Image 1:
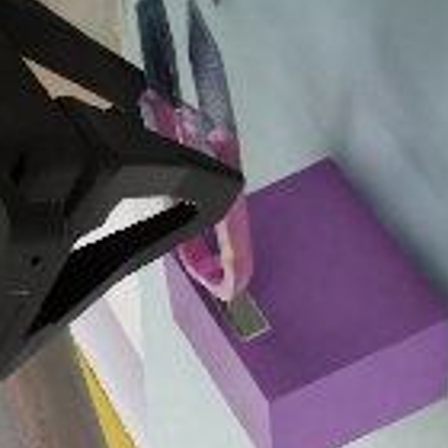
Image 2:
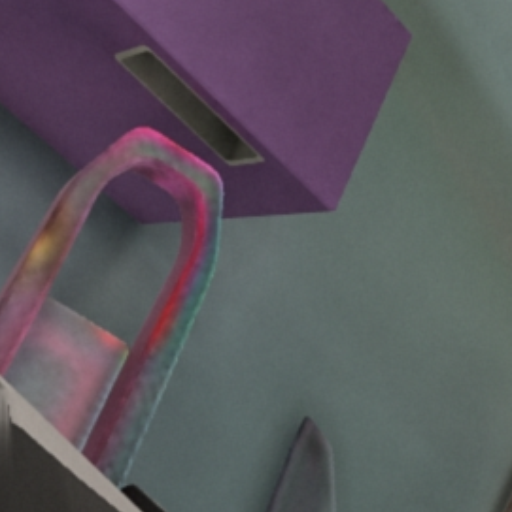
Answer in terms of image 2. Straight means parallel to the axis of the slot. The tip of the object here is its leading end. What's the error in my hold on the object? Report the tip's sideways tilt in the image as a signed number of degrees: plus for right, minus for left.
-2°

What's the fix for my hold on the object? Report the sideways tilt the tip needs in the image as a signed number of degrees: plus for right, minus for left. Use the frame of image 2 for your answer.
2°

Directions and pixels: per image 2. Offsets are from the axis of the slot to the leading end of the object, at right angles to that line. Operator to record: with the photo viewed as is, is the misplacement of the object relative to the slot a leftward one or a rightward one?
Rightward

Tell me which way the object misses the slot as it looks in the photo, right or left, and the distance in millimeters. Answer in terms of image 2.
Right, 2 millimeters

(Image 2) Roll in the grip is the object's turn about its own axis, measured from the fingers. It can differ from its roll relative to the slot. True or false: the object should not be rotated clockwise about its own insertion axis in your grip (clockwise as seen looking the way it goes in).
False

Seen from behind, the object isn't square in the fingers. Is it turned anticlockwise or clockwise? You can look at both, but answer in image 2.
anticlockwise

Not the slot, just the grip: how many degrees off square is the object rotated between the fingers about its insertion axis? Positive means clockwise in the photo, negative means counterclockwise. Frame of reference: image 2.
-12°

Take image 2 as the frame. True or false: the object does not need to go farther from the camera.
False

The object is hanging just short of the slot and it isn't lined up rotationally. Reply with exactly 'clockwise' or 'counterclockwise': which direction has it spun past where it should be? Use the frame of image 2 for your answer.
counterclockwise
